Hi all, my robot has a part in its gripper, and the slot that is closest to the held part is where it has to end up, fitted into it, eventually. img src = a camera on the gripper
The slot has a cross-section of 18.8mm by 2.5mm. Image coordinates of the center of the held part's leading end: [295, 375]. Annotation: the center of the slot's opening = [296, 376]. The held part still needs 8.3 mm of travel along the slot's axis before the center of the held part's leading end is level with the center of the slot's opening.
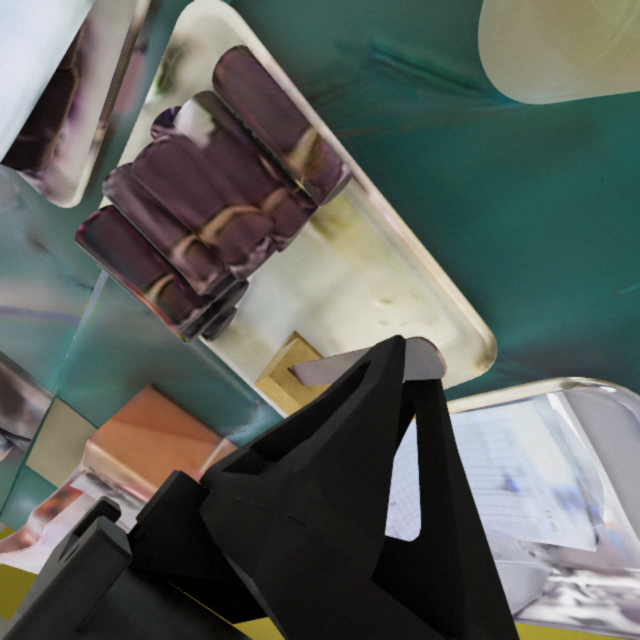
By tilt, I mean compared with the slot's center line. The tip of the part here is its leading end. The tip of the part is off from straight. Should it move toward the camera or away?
toward
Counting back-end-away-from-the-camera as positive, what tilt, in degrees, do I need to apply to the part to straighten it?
10 degrees
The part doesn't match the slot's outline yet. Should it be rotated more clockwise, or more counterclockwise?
It should be rotated more counterclockwise.
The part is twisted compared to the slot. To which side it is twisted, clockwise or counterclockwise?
Clockwise
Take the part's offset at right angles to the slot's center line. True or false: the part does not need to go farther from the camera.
False
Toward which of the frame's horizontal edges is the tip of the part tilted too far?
Toward the top edge
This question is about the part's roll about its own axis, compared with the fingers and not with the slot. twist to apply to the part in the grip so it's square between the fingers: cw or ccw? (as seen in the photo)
ccw
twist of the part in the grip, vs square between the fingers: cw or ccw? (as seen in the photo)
cw
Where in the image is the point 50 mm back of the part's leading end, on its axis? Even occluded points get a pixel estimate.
[322, 372]
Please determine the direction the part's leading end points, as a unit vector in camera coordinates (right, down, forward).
[-0.40, 0.20, 0.89]
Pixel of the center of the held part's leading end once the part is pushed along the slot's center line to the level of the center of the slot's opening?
[290, 378]
